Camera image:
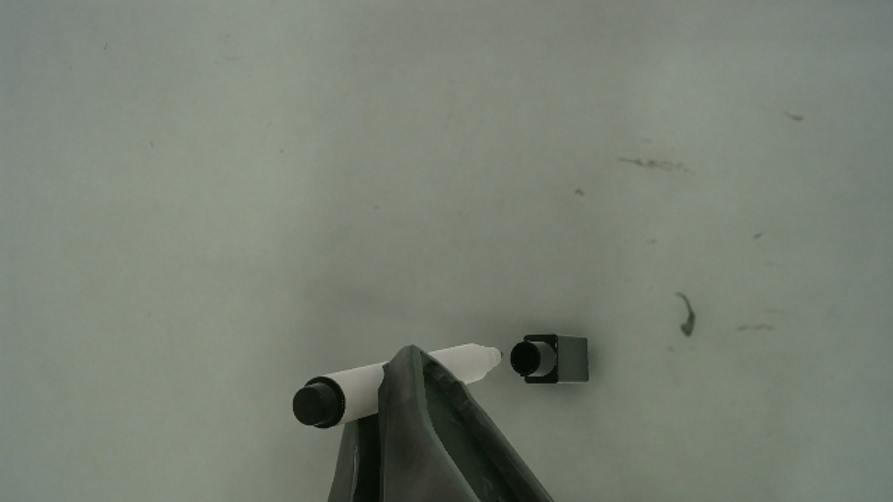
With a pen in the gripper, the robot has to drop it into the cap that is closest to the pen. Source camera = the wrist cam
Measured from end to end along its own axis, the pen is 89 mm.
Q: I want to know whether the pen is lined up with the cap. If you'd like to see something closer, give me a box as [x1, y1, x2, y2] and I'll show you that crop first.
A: [410, 280, 550, 420]
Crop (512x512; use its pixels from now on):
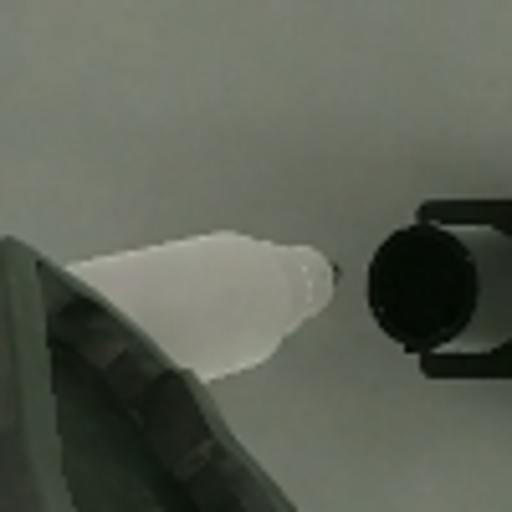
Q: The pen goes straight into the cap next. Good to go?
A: Not yet. Swing the pen's back end 6° toward the top of the picture and 5° away from the viewer, pivoting on its leading end. Shift the pen 0.0030 m toward the viewer. Then slide it straight in.
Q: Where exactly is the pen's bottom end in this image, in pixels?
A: (330, 273)
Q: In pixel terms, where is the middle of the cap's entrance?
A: (420, 286)
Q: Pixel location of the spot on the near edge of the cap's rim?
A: (467, 288)
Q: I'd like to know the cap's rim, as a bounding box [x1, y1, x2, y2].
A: [375, 236, 466, 337]
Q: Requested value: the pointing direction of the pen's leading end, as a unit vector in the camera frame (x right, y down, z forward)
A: [0.43, 0.01, 0.90]
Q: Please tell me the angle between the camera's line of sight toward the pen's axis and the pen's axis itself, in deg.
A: 23
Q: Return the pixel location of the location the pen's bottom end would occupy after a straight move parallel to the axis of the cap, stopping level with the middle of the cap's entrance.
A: (384, 275)
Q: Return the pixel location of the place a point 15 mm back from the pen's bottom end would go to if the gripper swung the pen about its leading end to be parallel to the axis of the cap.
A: (229, 269)
